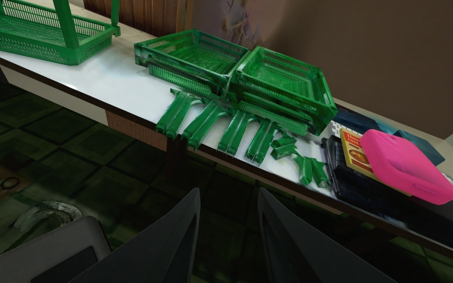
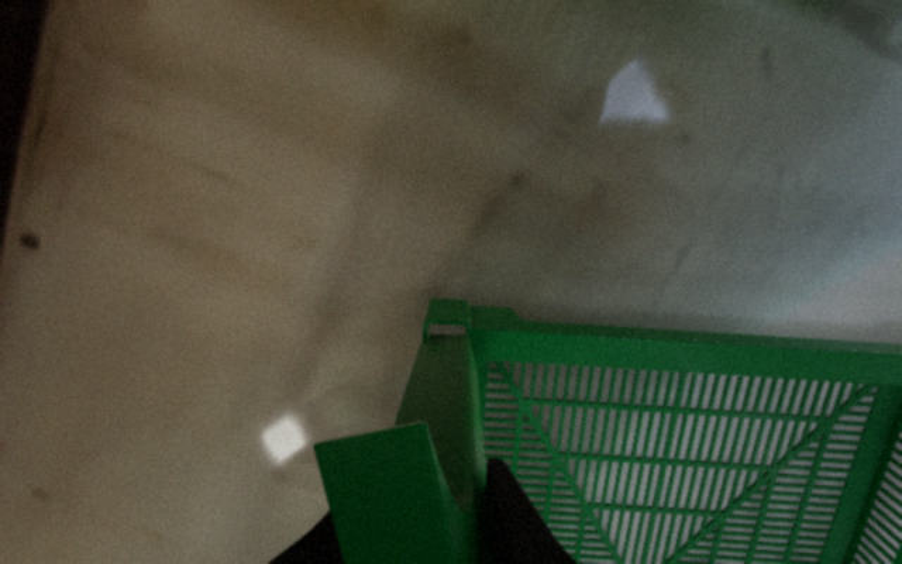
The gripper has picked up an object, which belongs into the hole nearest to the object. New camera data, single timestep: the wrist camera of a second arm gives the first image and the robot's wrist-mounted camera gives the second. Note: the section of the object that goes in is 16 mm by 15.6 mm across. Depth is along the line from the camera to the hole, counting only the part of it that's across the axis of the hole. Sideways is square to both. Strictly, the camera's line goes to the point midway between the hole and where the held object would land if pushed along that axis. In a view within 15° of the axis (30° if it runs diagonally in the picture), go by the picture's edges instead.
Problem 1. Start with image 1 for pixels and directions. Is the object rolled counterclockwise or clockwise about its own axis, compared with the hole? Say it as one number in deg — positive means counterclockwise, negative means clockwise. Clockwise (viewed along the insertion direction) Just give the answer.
16
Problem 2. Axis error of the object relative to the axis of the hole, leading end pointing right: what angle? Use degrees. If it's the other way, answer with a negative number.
-10
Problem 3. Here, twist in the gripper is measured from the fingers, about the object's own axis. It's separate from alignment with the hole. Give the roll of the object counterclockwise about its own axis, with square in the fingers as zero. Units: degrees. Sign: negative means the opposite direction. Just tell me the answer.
15
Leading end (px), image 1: [114, 25]
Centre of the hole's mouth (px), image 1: [116, 26]
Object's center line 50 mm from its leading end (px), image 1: [115, 8]
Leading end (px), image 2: [450, 355]
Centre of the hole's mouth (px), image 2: [445, 343]
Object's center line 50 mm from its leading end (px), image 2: [446, 398]
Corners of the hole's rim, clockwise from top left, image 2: [426, 323], [467, 325], [464, 362], [425, 359]
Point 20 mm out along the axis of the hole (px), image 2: [443, 366]
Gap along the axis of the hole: 2.0 mm
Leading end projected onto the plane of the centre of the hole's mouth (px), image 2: [450, 353]
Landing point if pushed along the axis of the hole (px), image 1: [114, 26]
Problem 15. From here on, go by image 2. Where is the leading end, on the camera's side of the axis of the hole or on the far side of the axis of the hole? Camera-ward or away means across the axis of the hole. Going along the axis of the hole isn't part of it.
Far side
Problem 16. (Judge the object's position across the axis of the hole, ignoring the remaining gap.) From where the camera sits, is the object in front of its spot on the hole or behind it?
behind
